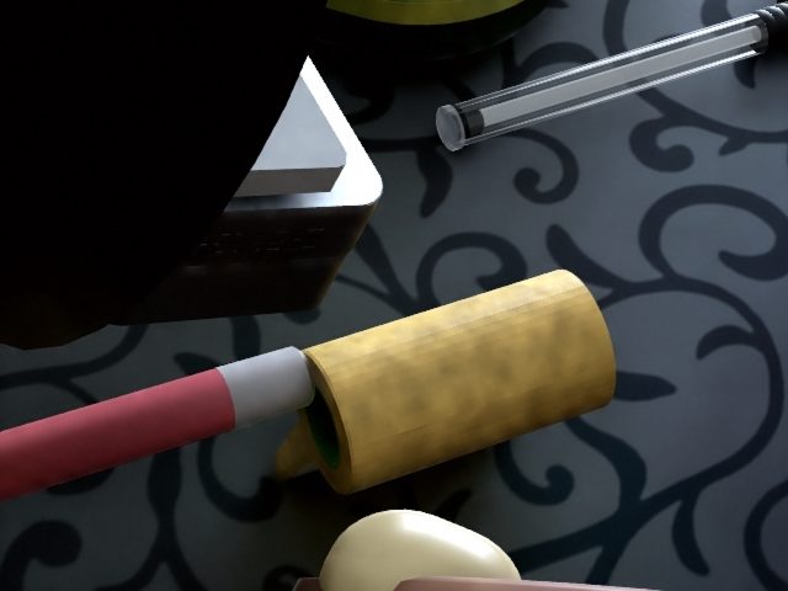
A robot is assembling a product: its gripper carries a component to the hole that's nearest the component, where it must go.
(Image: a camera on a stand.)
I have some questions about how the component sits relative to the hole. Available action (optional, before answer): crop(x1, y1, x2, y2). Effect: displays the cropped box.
crop(100, 270, 420, 590)
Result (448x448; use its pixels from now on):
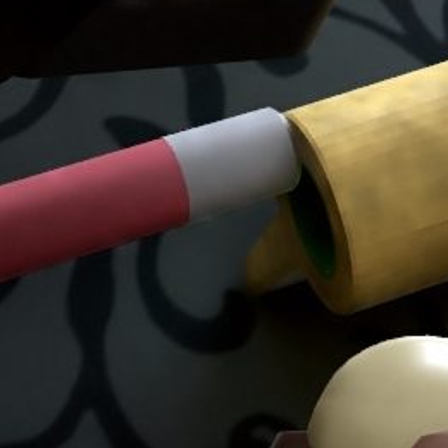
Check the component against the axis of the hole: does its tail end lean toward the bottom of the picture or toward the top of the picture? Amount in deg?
Up, 1°
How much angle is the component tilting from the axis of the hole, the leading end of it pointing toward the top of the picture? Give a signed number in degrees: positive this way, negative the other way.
-1
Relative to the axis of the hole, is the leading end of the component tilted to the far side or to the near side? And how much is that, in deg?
Far side, 2°
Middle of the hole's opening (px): (310, 215)
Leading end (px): (287, 146)
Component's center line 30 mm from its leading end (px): (69, 212)
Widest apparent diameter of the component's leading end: 86 px
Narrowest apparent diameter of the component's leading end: 26 px
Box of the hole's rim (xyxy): [286, 158, 334, 272]
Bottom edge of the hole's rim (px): (328, 272)
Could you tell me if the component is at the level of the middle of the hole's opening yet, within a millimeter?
Yes
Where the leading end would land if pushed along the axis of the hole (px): (289, 145)
